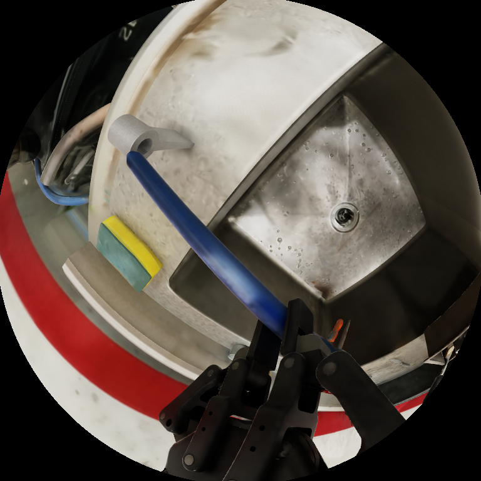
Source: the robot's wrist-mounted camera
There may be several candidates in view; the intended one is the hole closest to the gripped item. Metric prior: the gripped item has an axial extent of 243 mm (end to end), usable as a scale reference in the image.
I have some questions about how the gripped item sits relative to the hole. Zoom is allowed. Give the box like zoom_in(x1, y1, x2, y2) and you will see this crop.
zoom_in(80, 110, 200, 230)
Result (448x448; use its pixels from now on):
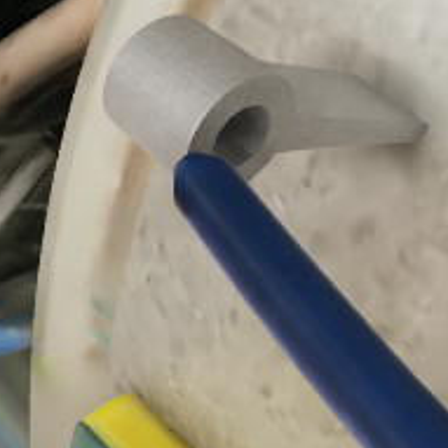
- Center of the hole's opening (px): (242, 137)
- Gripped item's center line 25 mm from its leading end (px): (276, 277)
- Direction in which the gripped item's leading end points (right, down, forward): [-0.65, -0.74, -0.19]
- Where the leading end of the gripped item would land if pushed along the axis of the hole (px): (179, 158)

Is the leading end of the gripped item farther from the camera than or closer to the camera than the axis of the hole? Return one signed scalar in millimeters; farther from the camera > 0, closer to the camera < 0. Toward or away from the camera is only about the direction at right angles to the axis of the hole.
-9.8

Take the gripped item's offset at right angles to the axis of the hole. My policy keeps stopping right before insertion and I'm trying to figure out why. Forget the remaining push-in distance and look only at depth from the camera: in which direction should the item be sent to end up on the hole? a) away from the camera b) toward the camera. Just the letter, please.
a

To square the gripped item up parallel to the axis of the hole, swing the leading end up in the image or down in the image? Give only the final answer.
Down

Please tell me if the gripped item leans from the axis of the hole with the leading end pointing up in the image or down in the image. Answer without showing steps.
Up

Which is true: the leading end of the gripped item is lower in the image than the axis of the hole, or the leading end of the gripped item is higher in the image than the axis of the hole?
Lower

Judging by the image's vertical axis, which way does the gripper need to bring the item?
Up

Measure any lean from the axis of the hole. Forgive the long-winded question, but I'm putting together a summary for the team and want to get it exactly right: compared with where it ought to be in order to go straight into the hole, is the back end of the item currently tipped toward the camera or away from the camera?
Away

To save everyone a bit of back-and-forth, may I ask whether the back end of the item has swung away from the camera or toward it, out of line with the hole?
Away
